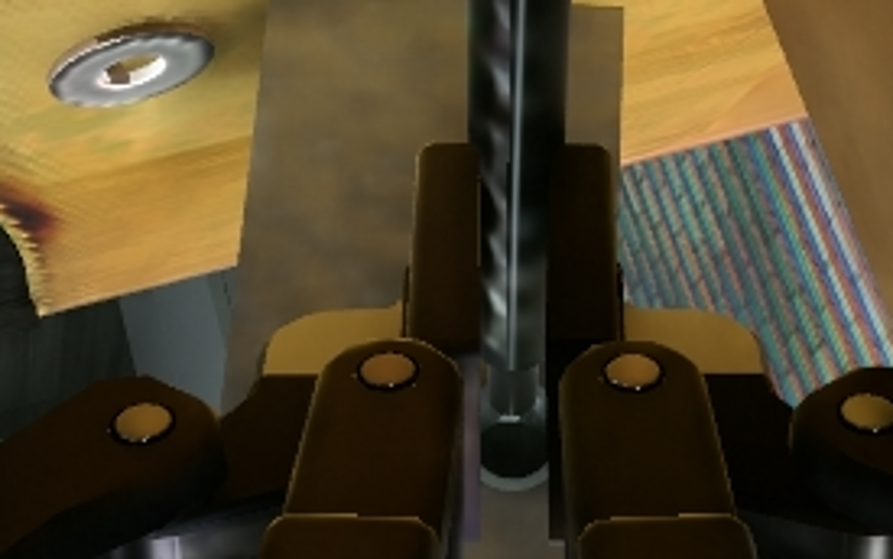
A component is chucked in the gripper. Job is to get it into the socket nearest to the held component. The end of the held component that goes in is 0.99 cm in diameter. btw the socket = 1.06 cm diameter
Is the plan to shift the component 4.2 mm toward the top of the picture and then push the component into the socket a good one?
No. That move goes the wrong way. Tilt the component's tail end 20.2 degrees toward the bottom of the picture, pivoting on its leading end. Shift the component 4.2 mm toward the bottom of the picture. Then slide it straight in.
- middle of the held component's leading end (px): (512, 394)
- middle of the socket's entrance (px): (512, 433)
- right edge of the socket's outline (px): (557, 434)
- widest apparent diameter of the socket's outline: 90 px
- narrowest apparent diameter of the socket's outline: 88 px
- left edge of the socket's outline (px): (468, 433)
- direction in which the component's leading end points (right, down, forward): [-0.02, 0.72, 0.70]

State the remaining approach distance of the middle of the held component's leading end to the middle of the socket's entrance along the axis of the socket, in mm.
Hard to tell when looking along the axis: about 0 to 16 mm. A side view would settle it.
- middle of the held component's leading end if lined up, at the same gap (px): (513, 430)
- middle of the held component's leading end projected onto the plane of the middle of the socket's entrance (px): (512, 398)
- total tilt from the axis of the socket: 20.2 degrees
